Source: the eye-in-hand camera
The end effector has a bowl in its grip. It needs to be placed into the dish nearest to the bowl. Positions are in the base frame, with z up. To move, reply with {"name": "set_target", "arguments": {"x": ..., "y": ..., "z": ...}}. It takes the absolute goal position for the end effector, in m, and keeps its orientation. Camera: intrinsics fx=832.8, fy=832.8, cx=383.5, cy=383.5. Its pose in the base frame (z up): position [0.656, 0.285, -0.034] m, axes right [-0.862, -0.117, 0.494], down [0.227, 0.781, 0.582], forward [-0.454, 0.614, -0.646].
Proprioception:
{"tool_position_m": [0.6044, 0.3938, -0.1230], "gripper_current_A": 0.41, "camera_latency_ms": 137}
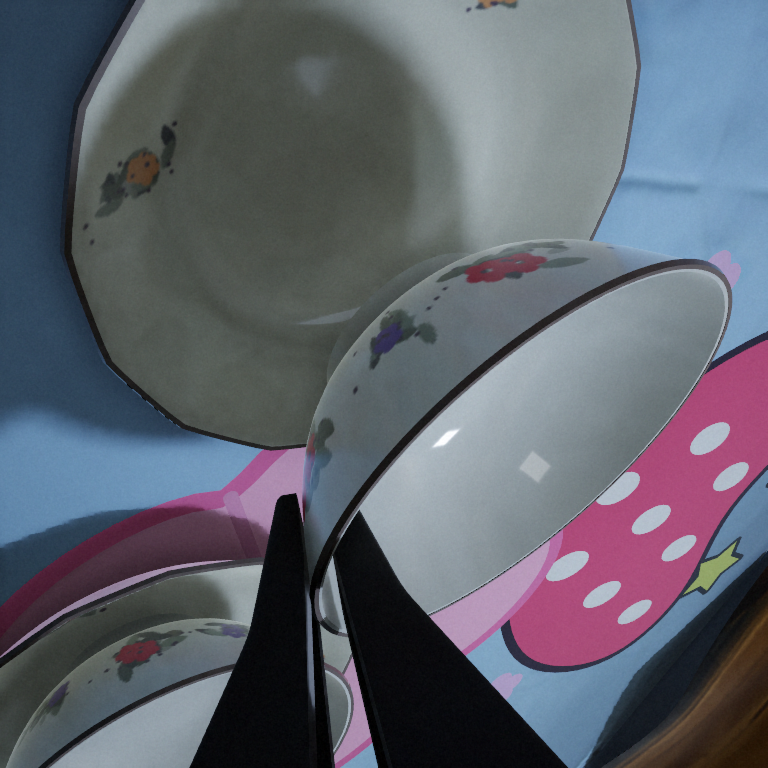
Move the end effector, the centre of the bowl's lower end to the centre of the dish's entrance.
{"name": "set_target", "arguments": {"x": 0.6083, "y": 0.3686, "z": -0.1302}}
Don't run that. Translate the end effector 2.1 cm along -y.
{"name": "set_target", "arguments": {"x": 0.6044, "y": 0.3728, "z": -0.1230}}
